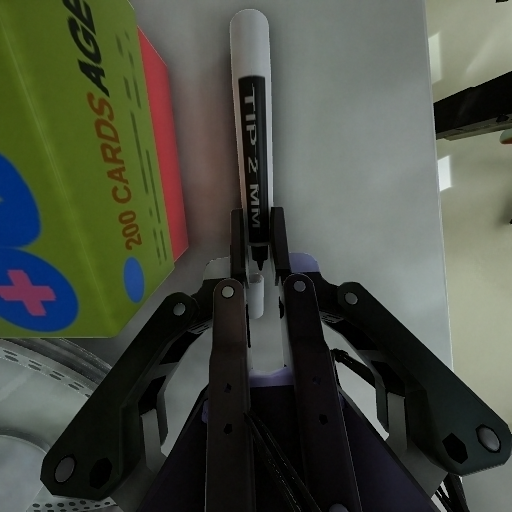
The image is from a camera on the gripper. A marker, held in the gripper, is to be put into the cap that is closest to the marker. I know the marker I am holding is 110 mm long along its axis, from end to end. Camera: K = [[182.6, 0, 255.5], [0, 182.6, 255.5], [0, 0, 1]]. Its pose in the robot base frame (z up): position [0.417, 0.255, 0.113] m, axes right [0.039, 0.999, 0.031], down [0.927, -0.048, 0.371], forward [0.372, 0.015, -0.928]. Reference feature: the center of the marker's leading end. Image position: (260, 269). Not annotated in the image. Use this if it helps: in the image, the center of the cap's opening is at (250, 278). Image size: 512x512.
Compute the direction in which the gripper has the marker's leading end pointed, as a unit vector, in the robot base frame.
[1.00, 0.01, 0.00]
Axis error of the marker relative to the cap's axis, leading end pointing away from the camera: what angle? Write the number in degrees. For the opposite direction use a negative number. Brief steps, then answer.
If it were straight, the marker would be seen about 64° from end-on
It's seen about 64° from end-on
Its rear end leans 64 - 64 = 0°
So: 0
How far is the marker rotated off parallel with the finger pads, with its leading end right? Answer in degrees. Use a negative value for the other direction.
0
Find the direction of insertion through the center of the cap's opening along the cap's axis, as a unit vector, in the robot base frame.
[1.00, 0.00, 0.00]
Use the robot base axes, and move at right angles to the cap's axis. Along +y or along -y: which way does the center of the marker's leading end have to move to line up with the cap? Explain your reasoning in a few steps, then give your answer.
Move right ≈ -6.5 mm, along [0.00, 1.00, 0.01]
Move farther from the camera ≈ 2.1 mm, along [0.00, 0.01, -1.00]
y: -6.5 × 1.0 + 2.1 × 0.01 = -6.5 mm
So: -y
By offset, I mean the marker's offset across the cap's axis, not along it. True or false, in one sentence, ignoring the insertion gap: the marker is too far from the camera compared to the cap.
False, it is not too far from the camera.
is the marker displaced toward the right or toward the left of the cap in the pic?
toward the right
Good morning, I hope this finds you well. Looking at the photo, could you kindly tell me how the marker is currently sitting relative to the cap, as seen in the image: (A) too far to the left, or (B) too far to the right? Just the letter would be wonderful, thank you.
B
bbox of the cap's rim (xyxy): [241, 273, 260, 282]
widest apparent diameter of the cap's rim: 19 px
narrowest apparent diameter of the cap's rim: 9 px
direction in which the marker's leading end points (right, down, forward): [0.05, 0.93, 0.37]
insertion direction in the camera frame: [0.04, 0.93, 0.37]
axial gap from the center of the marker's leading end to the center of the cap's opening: 6.6 mm
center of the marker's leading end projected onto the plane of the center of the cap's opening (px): (260, 279)
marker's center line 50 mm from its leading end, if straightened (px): (257, 184)
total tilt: 1°
